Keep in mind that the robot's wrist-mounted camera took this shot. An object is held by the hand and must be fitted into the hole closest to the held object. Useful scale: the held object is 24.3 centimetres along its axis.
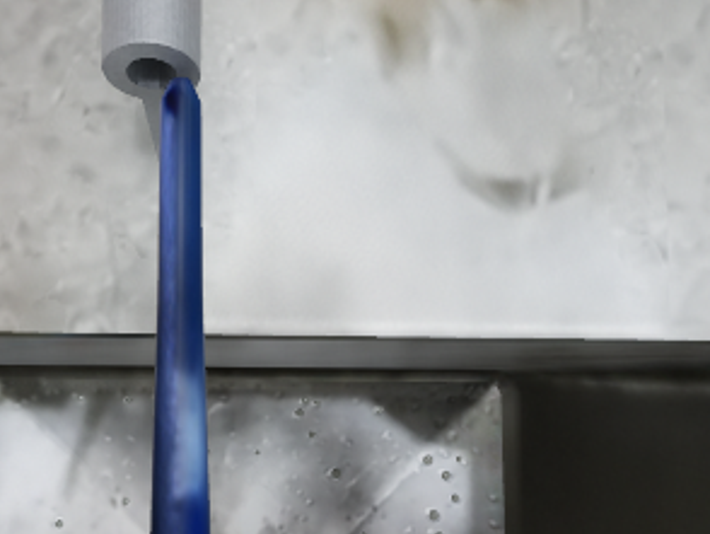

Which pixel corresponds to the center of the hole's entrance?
(151, 74)
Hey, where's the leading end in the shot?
(180, 81)
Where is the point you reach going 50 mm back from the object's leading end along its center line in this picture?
(181, 292)
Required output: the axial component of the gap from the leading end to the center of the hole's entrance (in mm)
1.7 mm
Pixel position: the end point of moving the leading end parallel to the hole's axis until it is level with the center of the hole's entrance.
(180, 74)
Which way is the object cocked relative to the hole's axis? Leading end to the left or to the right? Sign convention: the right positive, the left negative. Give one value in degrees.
-1
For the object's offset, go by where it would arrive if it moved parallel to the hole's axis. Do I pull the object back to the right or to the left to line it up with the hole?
left
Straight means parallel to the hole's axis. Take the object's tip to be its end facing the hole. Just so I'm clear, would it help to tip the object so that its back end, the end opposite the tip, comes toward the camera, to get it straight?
Yes
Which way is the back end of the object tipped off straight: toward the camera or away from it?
The back end is tipped away from the camera.
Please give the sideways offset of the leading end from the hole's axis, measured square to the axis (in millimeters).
6.9 mm
